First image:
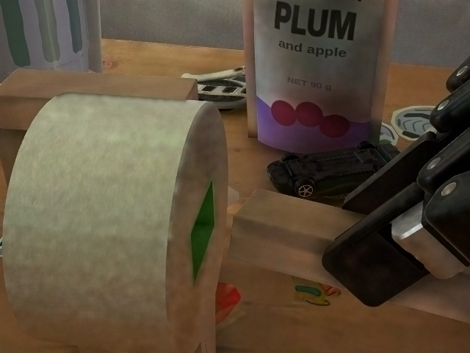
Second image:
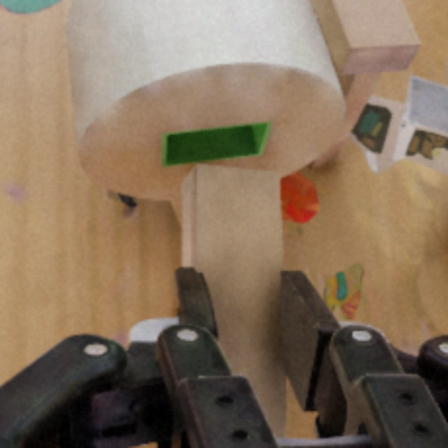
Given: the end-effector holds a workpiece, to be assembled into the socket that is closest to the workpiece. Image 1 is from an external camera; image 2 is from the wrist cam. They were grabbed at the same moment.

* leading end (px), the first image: (242, 221)
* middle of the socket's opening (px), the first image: (203, 229)
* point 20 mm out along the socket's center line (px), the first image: (265, 235)
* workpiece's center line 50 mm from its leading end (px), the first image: (401, 262)
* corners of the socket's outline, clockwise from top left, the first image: (212, 178), (214, 224), (194, 283), (190, 234)
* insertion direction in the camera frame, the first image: [-0.98, -0.09, 0.17]
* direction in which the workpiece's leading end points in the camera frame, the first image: [-0.94, -0.23, 0.25]
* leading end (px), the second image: (230, 176)
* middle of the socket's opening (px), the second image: (215, 144)
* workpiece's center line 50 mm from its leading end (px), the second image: (233, 352)
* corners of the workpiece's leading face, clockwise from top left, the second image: (195, 162), (279, 171), (260, 189), (181, 181)
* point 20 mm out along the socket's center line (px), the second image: (227, 206)
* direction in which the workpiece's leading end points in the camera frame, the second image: [0.02, -0.97, 0.22]
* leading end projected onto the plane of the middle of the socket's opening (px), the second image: (222, 138)
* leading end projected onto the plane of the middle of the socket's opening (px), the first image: (204, 217)
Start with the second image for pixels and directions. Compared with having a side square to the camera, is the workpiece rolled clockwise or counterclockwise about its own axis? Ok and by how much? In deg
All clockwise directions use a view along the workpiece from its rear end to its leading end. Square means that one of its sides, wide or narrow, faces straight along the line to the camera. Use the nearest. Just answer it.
clockwise, 20°
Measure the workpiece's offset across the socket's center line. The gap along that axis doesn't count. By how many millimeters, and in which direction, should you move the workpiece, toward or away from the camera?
3 mm away from the camera
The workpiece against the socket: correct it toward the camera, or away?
away
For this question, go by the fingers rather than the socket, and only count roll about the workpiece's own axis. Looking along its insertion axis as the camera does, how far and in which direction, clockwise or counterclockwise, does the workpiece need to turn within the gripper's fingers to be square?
It needs to turn 10° counterclockwise in the fingers.
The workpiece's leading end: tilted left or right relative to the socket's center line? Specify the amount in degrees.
right, 9°
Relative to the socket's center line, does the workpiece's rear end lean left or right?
left
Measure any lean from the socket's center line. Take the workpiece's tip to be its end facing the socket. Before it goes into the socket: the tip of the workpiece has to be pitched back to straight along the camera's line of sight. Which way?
Away from the lens
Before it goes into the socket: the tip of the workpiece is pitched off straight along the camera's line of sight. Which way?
Toward the lens
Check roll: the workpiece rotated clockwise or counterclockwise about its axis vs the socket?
clockwise
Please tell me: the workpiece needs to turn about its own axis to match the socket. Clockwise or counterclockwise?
counterclockwise
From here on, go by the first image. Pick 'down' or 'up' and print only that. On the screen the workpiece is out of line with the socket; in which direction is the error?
up
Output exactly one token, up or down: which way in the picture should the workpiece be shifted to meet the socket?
down
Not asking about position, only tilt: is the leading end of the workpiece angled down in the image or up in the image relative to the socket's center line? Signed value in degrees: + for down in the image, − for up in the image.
-9
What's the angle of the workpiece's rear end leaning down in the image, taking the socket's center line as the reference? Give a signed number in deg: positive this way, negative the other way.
+9
